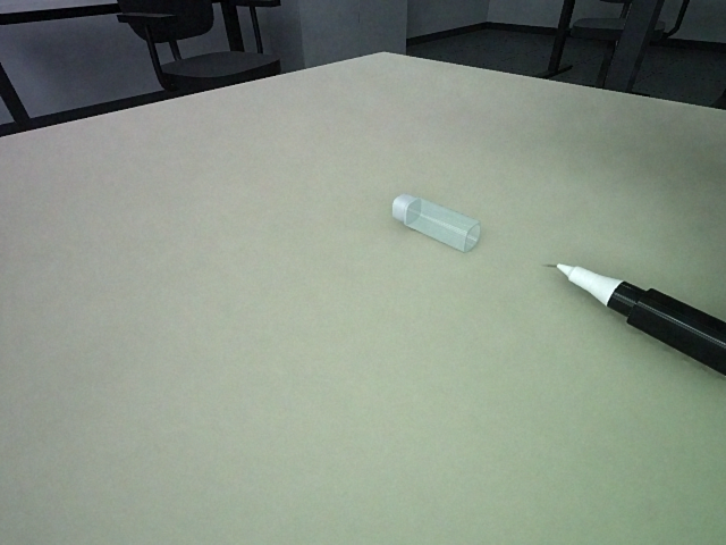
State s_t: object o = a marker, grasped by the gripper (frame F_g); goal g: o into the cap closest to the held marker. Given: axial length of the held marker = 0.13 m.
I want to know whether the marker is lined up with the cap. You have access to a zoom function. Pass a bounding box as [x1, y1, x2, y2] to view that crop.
[400, 100, 690, 390]
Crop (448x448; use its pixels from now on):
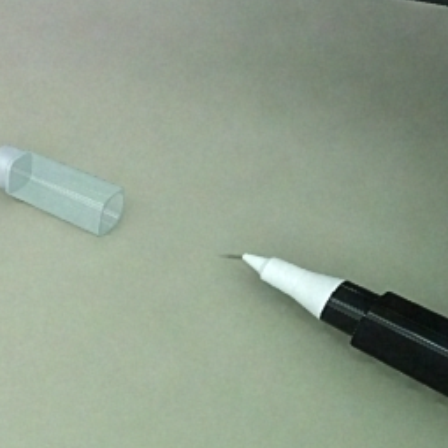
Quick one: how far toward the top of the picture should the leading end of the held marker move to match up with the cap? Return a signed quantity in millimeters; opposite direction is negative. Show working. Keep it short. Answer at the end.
Leading end at (242,255), cap at (112,212)
Gap along the axis ≈ 29.2 mm
Pushed straight in, it lands at (111,200)
Its miss has a component of 10.4 px toward the top of the picture
Scale that way ≈ 4.58 px/mm
Offset = 10.4 / 4.58 = 2.3 mm
Final answer: -2.3
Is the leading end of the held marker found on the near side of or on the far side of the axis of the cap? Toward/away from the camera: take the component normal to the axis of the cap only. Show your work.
Leading end at (242,255), cap at (112,212)
Gap along the axis ≈ 29.2 mm
Pushed straight in, it lands at (111,200)
Its miss has a component of 5.4 px to the near side
Scale that way ≈ 1.72 px/mm
Offset = 5.4 / 1.72 = 3.1 mm
Final answer: Near side
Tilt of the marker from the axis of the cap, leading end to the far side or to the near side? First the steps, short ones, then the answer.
If it were straight, the marker would be seen about 79° from end-on
It's seen about 72° from end-on
Its tail end leans 79 - 72 = 7° to the near side, so its leading end points to the far side
Final answer: Far side
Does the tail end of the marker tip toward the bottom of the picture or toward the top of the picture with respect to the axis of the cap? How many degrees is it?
4° down
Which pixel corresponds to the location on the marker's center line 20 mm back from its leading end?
(348,307)
